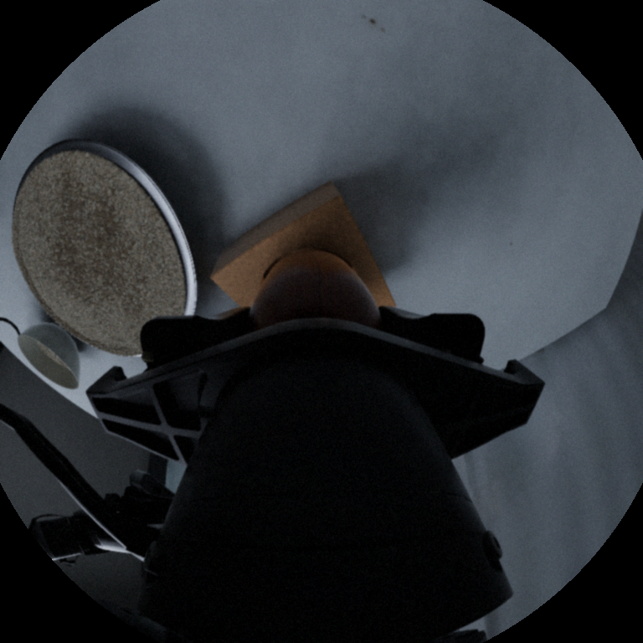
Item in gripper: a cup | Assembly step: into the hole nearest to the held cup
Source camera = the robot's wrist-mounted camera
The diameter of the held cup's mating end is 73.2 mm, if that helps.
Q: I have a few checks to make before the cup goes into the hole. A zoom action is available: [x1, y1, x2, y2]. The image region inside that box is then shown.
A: [190, 170, 410, 390]
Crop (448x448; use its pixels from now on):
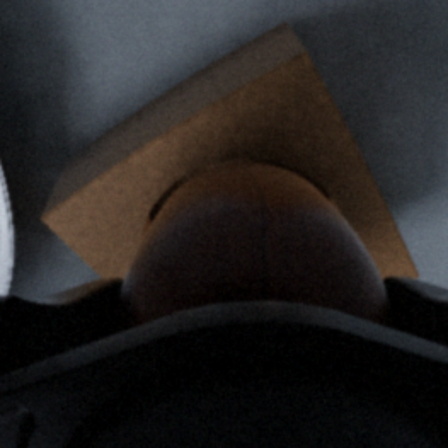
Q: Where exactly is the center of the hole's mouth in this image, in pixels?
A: (244, 249)
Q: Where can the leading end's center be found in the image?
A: (245, 246)
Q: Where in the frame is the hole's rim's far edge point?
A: (252, 320)
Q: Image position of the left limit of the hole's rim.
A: (143, 261)
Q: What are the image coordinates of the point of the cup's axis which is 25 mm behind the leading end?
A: (249, 291)
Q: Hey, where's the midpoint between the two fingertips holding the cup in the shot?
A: (252, 316)
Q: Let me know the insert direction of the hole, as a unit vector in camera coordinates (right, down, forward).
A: [-0.10, -0.70, 0.71]
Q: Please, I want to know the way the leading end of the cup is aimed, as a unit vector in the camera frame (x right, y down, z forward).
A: [-0.08, -0.64, 0.76]
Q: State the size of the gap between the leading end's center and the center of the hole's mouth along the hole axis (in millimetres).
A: 8.4 mm
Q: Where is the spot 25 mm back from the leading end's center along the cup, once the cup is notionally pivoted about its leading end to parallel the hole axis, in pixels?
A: (251, 296)
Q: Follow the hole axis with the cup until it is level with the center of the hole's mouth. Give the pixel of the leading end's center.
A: (244, 232)
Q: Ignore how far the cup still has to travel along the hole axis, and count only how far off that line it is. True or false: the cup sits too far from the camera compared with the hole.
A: False
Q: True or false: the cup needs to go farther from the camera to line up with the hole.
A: True
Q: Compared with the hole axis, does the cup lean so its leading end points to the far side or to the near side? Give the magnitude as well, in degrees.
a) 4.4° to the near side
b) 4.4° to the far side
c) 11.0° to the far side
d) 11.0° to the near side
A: b
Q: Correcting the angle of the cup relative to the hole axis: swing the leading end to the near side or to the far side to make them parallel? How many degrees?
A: near side, 4.4°
